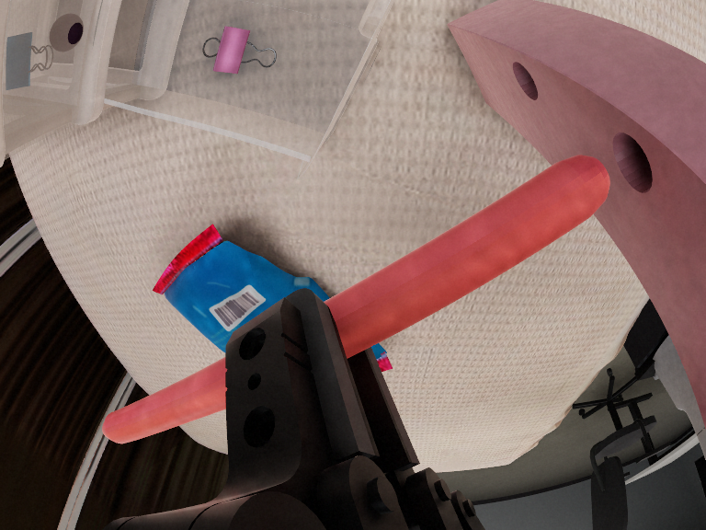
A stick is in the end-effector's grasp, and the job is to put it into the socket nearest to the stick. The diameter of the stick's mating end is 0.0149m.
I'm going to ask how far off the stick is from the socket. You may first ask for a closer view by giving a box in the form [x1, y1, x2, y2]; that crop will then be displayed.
[346, 40, 706, 400]
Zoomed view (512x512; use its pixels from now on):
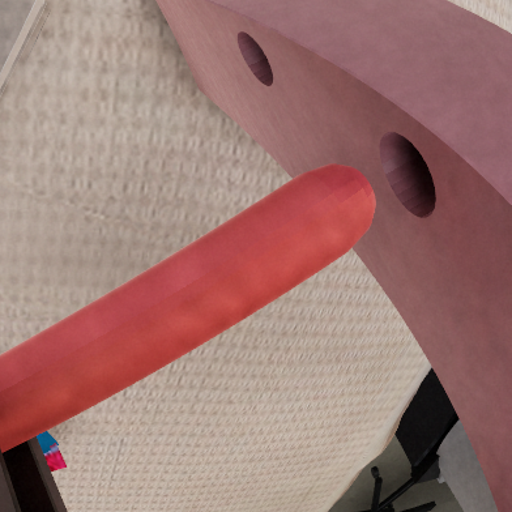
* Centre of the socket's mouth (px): (406, 175)
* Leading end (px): (357, 191)
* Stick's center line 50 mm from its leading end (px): (112, 338)
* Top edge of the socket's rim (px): (384, 133)
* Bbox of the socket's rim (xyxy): [379, 131, 435, 217]
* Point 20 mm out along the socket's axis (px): (320, 223)
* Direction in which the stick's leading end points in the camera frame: [0.85, -0.49, -0.20]
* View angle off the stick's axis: 54°
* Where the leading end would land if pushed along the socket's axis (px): (396, 169)
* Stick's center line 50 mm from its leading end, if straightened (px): (110, 319)
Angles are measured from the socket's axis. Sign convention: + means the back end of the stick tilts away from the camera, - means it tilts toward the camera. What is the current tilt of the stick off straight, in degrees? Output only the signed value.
-11
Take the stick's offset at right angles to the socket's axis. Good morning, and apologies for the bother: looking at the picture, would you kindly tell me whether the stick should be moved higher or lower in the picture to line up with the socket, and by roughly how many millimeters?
Lower, by 1.7 mm
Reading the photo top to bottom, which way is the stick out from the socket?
Toward the top
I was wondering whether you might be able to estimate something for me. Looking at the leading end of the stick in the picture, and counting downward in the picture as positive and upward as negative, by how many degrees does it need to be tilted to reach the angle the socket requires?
+3°
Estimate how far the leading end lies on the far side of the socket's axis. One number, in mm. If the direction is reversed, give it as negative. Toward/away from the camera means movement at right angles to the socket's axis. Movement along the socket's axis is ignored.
2.5
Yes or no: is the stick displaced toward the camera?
No
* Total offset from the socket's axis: 3.1 mm
